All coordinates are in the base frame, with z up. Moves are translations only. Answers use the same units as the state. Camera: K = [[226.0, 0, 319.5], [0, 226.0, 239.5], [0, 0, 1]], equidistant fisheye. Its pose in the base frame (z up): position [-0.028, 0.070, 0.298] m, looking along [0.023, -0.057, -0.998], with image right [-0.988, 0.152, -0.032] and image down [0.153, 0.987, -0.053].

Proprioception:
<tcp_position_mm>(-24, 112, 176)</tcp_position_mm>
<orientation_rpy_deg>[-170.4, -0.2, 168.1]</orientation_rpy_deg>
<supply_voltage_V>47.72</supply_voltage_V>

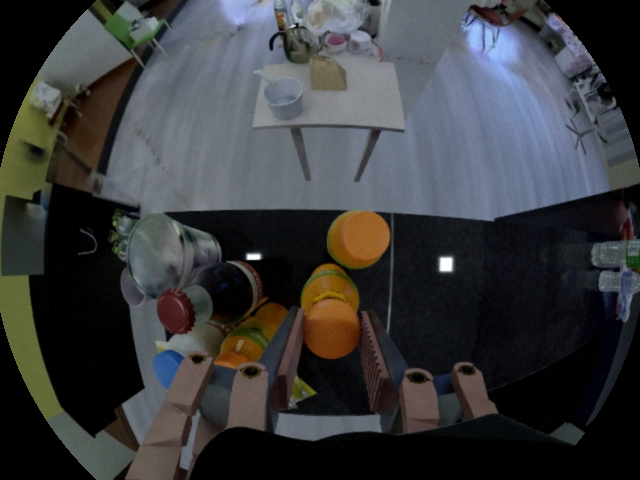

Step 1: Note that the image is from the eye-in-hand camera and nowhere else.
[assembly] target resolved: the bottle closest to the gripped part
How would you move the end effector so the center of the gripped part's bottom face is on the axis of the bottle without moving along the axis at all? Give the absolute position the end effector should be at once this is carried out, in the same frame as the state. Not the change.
(-24, 108, 176)
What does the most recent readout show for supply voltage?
47.72 V
